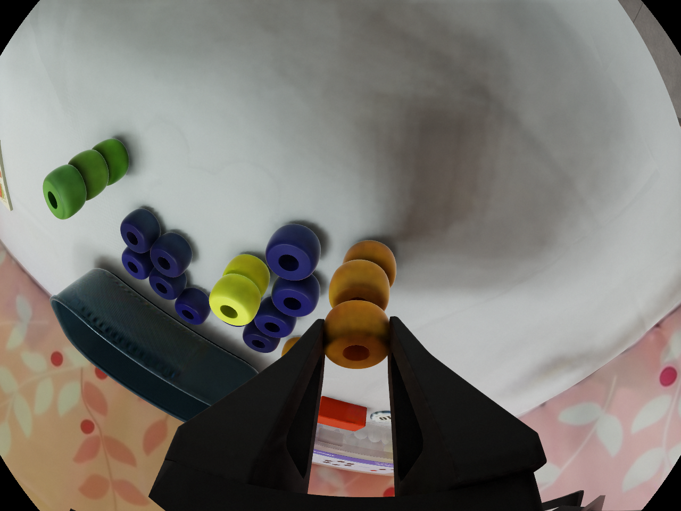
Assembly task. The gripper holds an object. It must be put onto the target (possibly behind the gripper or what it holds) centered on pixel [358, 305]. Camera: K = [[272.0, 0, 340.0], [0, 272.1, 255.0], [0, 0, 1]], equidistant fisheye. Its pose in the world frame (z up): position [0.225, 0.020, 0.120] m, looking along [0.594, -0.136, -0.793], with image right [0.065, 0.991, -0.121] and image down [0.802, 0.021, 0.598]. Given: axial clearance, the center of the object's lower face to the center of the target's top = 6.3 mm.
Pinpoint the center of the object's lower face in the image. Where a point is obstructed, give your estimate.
(357, 319)
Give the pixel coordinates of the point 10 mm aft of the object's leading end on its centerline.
(356, 337)
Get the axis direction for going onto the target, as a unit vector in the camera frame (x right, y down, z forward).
[0.12, -0.60, 0.79]
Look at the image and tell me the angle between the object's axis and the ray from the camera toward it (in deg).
46.6
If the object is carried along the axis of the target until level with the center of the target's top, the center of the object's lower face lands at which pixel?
(358, 309)
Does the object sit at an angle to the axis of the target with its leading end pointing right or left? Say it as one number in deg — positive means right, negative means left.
-3.6
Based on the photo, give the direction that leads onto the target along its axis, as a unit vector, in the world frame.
[0.00, 0.00, -1.00]
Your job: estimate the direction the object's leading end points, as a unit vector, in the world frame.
[0.06, -0.07, -1.00]
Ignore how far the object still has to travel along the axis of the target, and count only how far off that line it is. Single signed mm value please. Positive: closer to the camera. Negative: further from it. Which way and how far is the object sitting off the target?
-2.2
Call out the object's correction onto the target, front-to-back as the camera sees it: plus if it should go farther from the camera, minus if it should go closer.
-2.2 mm
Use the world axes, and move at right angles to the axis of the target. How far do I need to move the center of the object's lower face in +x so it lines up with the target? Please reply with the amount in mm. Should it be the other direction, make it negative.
-2.2
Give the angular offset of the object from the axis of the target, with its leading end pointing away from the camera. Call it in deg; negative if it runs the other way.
3.9
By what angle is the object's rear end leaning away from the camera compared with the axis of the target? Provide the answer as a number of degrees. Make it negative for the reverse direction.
-3.9
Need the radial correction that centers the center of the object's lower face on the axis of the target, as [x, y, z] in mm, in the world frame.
[-2.2, 0.0, 0.0]
